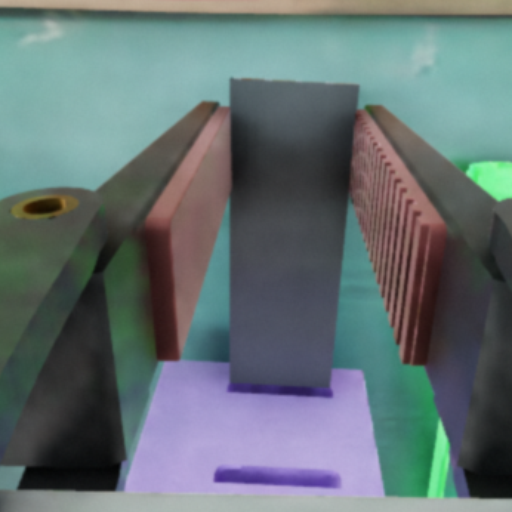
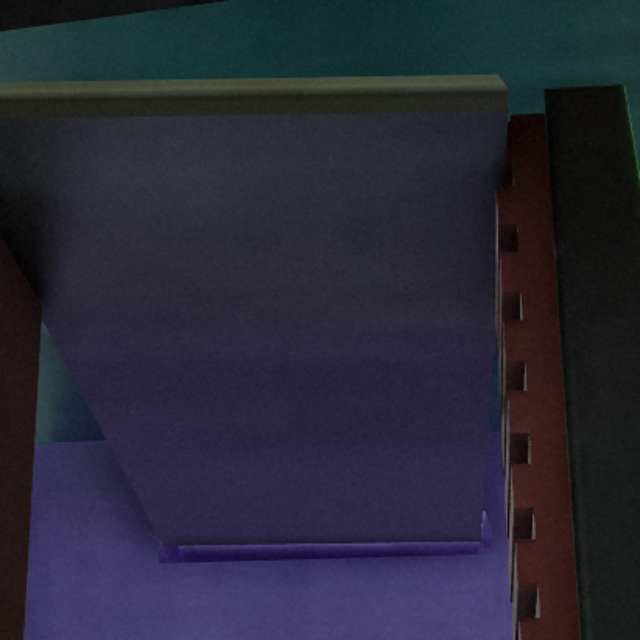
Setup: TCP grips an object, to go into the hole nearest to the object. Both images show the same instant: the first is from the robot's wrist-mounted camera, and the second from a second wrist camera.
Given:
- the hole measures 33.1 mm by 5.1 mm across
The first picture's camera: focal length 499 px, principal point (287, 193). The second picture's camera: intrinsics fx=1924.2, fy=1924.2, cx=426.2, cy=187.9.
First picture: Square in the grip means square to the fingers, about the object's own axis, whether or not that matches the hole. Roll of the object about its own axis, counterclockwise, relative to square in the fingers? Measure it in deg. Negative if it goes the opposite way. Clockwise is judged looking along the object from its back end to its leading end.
-1.2
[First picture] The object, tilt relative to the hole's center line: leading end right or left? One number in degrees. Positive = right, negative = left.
1.3
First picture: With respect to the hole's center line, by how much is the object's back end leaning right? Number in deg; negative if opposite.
-1.3
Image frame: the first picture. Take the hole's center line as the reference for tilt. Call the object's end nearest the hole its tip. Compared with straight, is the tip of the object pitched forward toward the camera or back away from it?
The tip is pitched forward toward the camera.
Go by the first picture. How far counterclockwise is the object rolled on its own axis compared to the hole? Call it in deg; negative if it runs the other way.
-1.0
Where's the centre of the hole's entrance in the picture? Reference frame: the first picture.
(280, 388)
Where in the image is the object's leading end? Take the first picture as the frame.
(280, 382)
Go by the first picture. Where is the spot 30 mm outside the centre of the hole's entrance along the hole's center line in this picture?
(286, 311)
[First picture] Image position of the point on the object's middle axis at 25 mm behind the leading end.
(283, 315)
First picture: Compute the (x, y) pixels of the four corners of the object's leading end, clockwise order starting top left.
(231, 376), (329, 381), (330, 388), (229, 382)
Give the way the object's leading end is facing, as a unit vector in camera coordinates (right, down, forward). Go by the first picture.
[-0.04, 0.92, 0.38]
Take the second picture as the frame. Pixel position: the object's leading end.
(322, 529)
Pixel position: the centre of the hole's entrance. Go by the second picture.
(325, 533)
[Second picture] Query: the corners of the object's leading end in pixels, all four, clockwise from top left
(165, 516), (480, 512), (480, 541), (164, 546)
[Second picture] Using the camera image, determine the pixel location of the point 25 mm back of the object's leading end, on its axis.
(305, 455)
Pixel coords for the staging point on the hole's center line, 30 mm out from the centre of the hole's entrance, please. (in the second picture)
(313, 457)
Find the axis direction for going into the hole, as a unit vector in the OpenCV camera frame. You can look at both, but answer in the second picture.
[-0.01, 0.38, 0.92]
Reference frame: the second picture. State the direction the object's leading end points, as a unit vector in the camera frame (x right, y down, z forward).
[0.01, 0.42, 0.91]
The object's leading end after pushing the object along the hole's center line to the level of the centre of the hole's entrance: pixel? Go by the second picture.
(323, 535)
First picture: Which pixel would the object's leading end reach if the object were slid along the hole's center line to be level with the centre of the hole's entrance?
(279, 389)
